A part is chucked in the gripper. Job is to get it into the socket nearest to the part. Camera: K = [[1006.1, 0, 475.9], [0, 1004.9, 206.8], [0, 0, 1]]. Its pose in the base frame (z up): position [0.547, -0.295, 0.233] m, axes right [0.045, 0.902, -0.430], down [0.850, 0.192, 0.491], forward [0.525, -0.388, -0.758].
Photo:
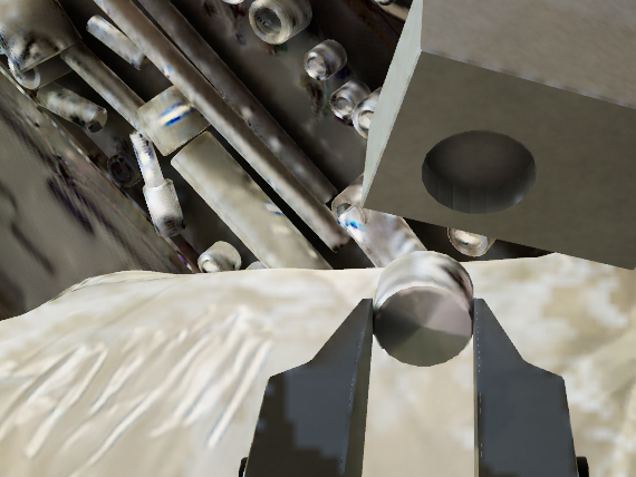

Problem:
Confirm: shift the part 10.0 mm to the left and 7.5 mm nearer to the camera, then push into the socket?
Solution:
Not yet. That move goes the wrong way. Swing the part's rear end 18 deg further from the camera, pivoting on its leading end. Shift the part 10.0 mm to the right and 7.5 mm nearer to the camera. Then slide it straight in.

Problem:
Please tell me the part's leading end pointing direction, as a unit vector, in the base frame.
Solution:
[0.08, -0.45, -0.89]

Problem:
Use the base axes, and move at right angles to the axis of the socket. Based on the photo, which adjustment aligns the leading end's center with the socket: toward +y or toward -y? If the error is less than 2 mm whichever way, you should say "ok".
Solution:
+y

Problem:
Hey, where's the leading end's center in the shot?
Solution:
(425, 290)

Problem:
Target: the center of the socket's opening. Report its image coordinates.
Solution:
(478, 173)

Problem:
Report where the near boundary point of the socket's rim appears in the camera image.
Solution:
(480, 130)

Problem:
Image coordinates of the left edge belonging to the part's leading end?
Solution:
(375, 290)

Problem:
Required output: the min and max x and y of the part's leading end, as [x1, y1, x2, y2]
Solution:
[376, 249, 473, 331]

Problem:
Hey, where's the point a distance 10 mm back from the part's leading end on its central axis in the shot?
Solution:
(423, 320)

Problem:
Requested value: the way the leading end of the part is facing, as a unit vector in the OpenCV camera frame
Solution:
[-0.02, -0.46, 0.89]

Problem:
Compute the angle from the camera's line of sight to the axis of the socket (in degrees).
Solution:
43 deg

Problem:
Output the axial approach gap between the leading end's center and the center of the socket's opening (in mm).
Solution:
24.1 mm

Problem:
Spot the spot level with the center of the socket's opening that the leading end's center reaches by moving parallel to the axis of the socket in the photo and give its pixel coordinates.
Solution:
(428, 199)

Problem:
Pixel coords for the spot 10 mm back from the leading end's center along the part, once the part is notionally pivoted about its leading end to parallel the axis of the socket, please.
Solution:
(423, 333)
